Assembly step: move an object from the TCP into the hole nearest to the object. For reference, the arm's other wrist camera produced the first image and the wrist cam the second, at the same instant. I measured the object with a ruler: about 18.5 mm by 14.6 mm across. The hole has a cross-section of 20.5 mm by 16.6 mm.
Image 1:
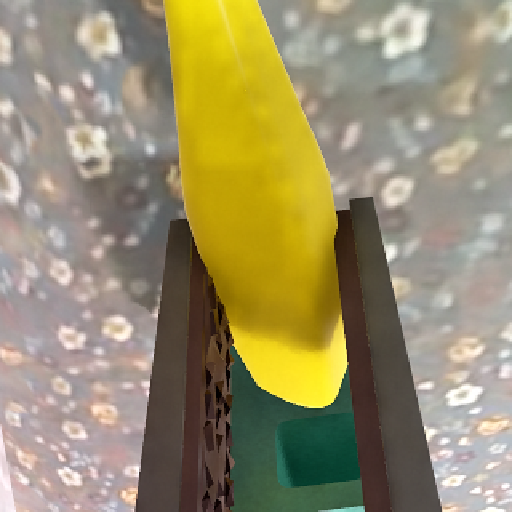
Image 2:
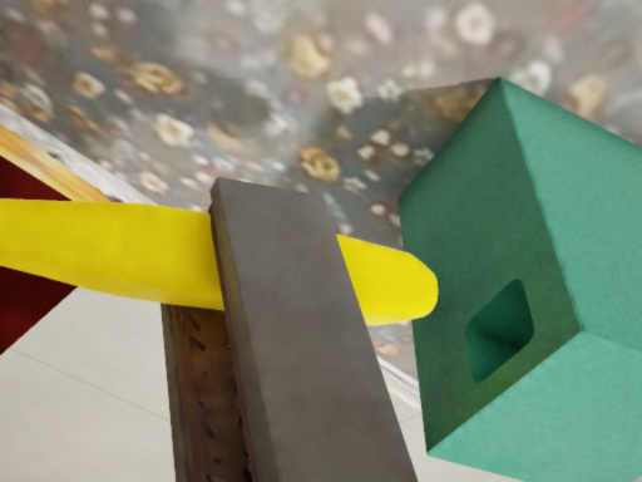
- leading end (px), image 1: x=305, y=382
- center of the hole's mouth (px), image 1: x=322, y=448
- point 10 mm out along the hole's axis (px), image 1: x=317, y=421
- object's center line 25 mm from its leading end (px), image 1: x=290, y=322
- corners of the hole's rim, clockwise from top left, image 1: x=274, y=421, x=363, y=410, x=374, y=477, x=277, y=489
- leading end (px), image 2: x=418, y=294
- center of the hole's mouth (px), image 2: x=496, y=330
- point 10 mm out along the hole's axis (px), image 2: x=457, y=317
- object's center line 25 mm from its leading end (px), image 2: x=312, y=278
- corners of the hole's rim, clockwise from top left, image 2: x=463, y=326, x=519, y=272, x=537, y=336, x=474, y=388
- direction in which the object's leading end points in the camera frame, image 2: [0.87, 0.16, 0.47]
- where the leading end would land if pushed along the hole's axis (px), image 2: x=490, y=319
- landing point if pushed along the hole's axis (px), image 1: x=315, y=433
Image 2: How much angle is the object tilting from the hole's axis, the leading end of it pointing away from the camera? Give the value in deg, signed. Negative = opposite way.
9
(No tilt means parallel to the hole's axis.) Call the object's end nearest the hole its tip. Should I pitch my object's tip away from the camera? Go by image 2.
No.
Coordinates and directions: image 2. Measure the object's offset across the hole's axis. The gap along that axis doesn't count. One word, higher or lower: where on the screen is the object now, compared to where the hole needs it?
higher
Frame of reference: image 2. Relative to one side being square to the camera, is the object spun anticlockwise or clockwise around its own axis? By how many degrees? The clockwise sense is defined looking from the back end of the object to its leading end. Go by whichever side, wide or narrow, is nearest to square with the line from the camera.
15° anticlockwise
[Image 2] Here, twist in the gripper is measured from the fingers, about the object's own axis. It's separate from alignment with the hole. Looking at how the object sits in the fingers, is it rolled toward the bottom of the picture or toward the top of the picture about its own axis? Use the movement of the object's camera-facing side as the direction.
down
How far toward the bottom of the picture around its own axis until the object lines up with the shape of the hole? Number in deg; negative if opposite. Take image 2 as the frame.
-26
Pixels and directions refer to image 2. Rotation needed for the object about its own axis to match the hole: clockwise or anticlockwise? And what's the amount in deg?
26° anticlockwise
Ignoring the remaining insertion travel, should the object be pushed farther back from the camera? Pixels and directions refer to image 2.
No.
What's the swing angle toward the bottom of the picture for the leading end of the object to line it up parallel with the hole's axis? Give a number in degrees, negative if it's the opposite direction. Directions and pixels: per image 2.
9
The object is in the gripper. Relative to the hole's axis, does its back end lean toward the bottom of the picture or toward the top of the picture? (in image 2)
down
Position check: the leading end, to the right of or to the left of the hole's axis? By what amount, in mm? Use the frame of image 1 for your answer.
0.8 mm left
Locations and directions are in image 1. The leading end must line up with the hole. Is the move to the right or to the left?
right
